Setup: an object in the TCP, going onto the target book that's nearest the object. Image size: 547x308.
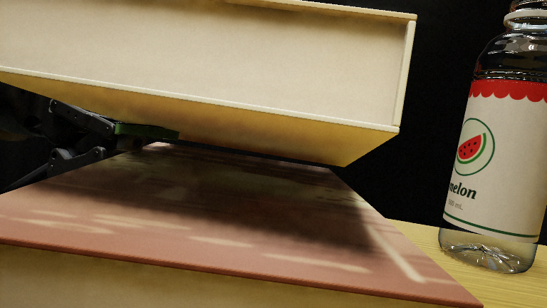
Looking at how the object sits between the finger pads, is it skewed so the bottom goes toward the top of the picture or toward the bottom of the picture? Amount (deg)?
88 degrees down

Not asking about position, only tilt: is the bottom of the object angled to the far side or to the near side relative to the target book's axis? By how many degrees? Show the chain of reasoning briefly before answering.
If it were straight, the object would be seen about 85° from end-on
It's seen about 95° from end-on
Its rear end leans 95 - 85 = 10° to the far side, so its bottom points to the near side
So: 10 degrees to the near side

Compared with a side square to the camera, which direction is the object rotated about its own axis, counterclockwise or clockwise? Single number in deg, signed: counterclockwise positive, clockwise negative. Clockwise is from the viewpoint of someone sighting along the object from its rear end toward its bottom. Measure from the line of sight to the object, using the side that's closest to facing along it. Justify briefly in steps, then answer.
Across its bottom, its midline runs from (110, 117) to (358, 158)
Square to the camera, that would run from (97, 112) to (352, 160)
So it's rolled about 13° clockwise
So: -13

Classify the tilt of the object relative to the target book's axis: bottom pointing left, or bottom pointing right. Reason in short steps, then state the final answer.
Bottom at (229, 137)
30 mm back along its center line: (237, 92)
If it were straight, that would be at (236, 91)
The difference has a component of 1.4 px right
At about 1.55 px/mm, that's 1.4 / 1.55 = 0.9 mm
Its rear end leans asin(0.9 / 30) = 2° that way, so its bottom points left
So: Left

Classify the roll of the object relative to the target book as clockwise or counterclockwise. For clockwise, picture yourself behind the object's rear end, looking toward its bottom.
Clockwise
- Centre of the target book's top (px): (235, 180)
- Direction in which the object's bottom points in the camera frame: [-0.17, 0.98, -0.06]
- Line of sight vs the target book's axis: 79 degrees
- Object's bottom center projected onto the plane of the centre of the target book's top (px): (223, 176)
